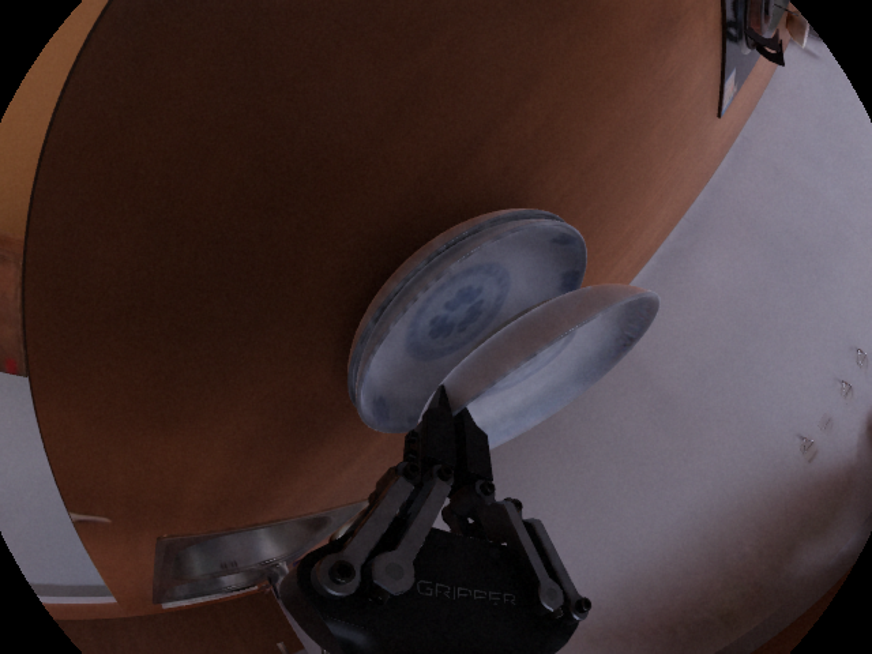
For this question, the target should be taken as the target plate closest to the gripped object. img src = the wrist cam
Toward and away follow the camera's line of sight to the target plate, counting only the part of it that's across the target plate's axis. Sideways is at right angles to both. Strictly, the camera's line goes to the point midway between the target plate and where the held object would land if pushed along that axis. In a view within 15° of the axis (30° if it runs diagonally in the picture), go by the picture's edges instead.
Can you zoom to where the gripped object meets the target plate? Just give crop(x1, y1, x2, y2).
crop(200, 20, 710, 530)
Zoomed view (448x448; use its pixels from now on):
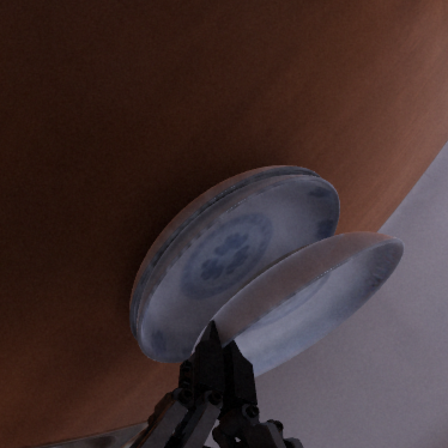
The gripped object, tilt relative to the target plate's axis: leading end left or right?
right
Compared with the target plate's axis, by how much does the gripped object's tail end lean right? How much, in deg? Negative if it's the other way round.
-8
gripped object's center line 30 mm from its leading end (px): (299, 321)
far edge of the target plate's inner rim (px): (277, 310)
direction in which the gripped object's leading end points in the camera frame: [-0.43, -0.75, 0.51]
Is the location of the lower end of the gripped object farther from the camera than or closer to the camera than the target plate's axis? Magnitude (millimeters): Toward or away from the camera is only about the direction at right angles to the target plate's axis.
Can't tell exactly from this view: somewhere between 9.0 mm farther and 20.0 mm farther. I'd look again from closer, or from another side.
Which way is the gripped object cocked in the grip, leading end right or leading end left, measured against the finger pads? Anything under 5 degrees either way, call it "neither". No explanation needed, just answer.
left
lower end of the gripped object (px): (279, 292)
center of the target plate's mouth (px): (253, 287)
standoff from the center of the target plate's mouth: 13.5 mm
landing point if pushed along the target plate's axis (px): (269, 281)
